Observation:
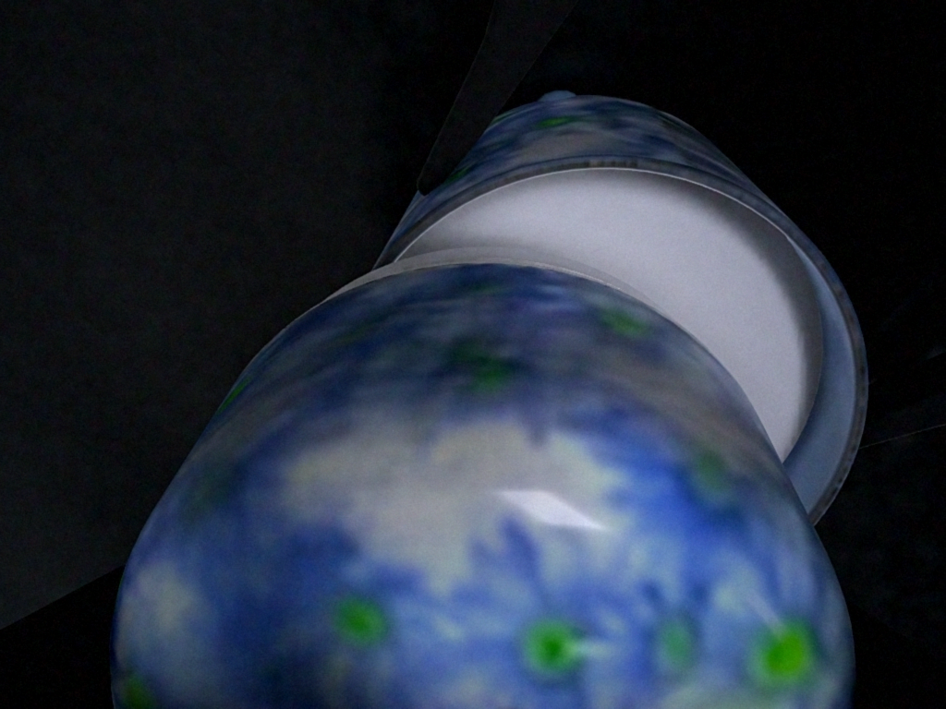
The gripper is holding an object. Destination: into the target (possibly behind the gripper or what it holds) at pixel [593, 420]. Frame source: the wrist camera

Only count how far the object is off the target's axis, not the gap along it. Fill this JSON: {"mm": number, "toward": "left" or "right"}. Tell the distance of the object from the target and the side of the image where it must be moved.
{"mm": 17.5, "toward": "right"}
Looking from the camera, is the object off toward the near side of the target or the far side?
Far side
